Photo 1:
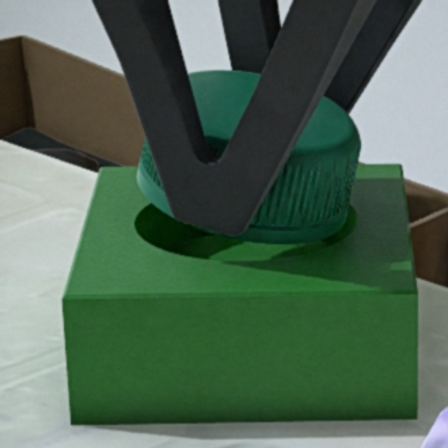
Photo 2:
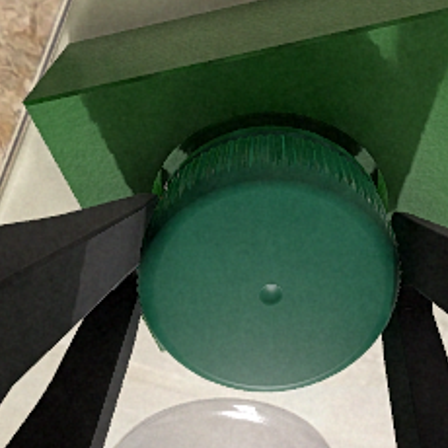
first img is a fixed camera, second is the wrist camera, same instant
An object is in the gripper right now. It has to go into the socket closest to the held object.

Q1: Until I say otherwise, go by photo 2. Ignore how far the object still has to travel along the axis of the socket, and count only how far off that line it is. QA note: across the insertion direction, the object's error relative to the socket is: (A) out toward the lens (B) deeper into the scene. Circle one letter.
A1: B
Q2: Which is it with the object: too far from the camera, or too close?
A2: Too far from the camera, 0.7 mm.
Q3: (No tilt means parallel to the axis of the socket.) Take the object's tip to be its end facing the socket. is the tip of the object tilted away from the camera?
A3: yes
